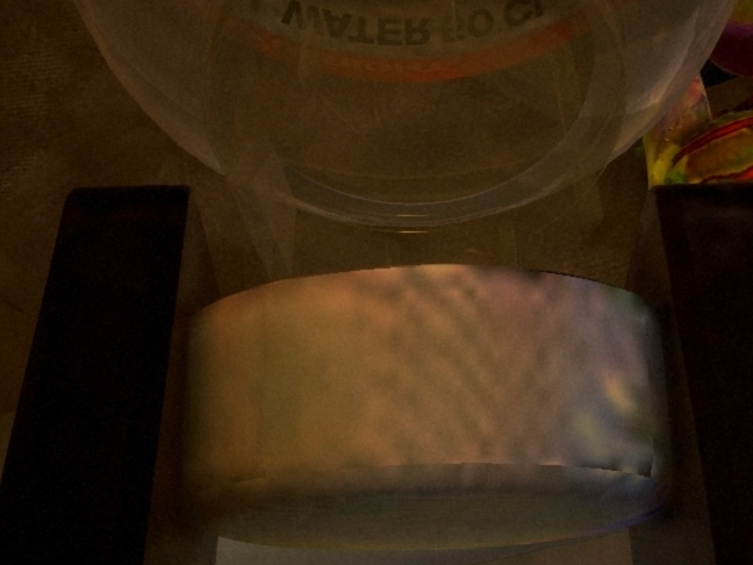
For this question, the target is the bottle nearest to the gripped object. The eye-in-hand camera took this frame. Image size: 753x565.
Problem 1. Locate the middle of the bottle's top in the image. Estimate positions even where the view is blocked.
[418, 200]

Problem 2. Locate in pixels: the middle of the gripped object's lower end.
[425, 338]

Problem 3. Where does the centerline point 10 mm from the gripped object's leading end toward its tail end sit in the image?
[429, 507]

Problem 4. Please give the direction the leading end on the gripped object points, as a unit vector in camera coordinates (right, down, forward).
[-0.03, -0.91, 0.41]

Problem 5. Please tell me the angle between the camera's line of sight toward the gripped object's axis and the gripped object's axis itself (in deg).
75 deg

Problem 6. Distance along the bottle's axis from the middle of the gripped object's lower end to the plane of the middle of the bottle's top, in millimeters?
7.1 mm

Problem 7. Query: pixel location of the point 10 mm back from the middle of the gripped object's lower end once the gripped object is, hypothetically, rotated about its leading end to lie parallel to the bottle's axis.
[430, 477]

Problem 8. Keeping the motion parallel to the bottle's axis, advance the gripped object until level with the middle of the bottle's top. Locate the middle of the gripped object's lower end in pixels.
[423, 254]

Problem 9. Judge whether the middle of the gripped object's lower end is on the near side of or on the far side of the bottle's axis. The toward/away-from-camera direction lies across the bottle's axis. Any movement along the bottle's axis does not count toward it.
far side

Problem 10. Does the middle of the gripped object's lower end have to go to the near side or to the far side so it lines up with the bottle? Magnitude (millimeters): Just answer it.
near side, 4.8 mm

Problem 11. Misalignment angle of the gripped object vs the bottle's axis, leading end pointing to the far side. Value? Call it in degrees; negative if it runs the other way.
-26

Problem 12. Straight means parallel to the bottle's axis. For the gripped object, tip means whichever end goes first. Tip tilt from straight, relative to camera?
26° toward the camera.
